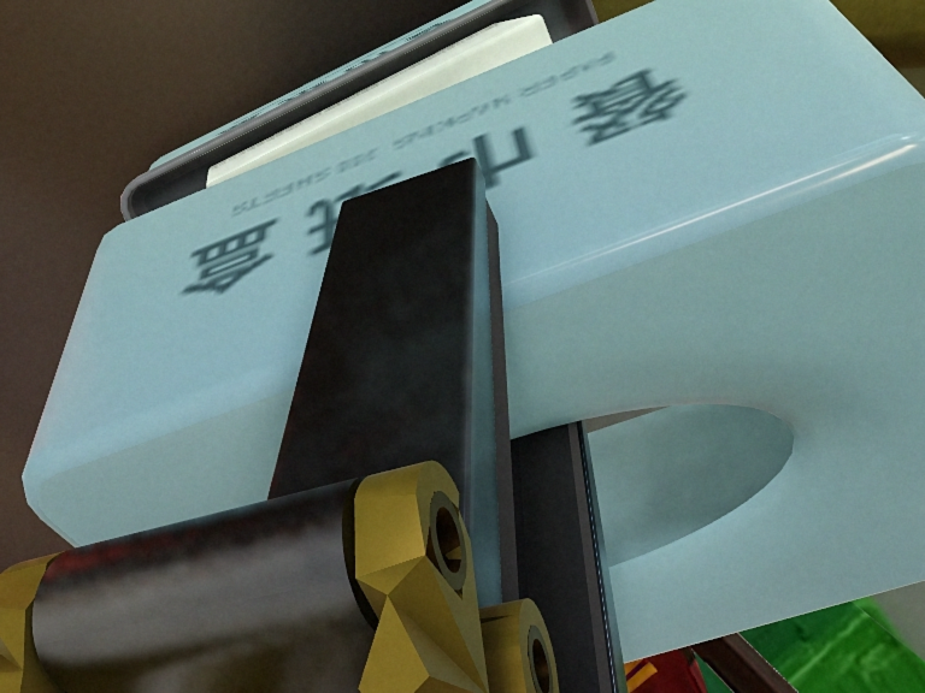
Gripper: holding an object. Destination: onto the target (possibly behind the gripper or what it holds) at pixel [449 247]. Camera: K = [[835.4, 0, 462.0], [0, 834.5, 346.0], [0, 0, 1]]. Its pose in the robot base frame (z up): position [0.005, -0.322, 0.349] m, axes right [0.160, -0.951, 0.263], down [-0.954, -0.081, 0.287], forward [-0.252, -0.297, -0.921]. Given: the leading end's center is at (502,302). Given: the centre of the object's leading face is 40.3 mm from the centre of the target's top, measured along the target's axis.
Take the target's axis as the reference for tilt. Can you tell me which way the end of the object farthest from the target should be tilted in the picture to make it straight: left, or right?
Right
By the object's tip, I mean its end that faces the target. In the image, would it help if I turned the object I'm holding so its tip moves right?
No
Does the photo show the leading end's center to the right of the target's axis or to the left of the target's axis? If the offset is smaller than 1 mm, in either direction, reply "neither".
Right
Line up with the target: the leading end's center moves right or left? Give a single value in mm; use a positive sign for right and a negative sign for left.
-3.0
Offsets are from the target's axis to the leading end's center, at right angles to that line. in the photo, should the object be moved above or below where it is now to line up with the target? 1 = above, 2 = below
1
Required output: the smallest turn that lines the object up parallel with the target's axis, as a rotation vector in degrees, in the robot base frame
[6, 24, 0]
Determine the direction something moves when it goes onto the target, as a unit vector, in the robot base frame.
[0.00, 0.00, -1.00]
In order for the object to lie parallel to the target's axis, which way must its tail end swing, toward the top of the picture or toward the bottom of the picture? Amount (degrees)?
Up, 22 degrees
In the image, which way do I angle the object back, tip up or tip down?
Tip down
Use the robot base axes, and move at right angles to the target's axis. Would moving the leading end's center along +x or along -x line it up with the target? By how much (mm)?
+x, 5.9 mm
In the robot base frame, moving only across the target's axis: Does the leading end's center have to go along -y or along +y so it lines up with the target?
+y
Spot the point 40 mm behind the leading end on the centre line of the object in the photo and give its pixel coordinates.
(525,417)
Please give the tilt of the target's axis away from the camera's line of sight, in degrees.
18 degrees
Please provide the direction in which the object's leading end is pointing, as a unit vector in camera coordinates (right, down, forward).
[-0.08, -0.64, 0.76]
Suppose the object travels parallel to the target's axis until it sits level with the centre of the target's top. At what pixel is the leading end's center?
(459,269)
